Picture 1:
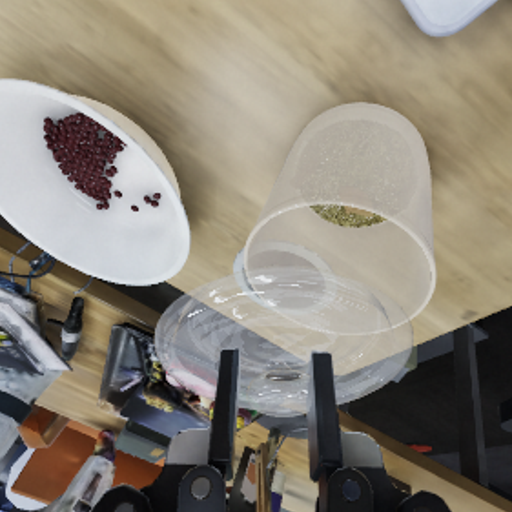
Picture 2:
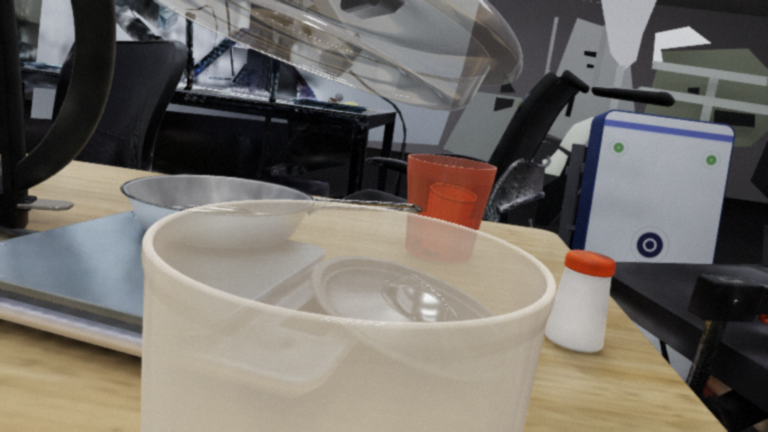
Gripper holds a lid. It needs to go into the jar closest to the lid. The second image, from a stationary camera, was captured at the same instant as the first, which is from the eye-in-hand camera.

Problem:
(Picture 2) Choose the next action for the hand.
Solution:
Tilt the lid's back end 13 degrees left and 5 degrees to the near side, pivoting on its leading end. Shift the lid 17.4 mm right and 4.0 mm to the near side. Then slide it straight in.
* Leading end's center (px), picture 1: (283, 330)
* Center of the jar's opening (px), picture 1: (333, 280)
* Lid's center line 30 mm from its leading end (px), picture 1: (284, 405)
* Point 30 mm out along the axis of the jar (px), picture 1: (322, 332)
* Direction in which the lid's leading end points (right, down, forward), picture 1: [0.00, -0.77, 0.64]
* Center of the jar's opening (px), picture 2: (355, 243)
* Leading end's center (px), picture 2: (295, 50)
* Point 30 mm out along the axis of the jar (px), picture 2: (372, 109)
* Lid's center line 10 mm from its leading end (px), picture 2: (311, 4)
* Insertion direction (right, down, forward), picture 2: [-0.13, 0.97, 0.21]
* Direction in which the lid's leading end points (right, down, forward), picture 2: [-0.34, 0.93, 0.10]
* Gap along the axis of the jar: 40.1 mm
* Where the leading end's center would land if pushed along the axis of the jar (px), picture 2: (279, 230)
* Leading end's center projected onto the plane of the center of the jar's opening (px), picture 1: (304, 259)

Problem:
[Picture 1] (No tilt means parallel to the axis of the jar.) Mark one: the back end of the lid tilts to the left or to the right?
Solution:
right

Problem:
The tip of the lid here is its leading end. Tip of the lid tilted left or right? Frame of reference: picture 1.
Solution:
Left

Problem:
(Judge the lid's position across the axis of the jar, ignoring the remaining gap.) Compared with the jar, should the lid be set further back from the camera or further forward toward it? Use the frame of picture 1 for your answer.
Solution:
Further back

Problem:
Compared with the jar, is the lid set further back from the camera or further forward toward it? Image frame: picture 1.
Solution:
Further forward
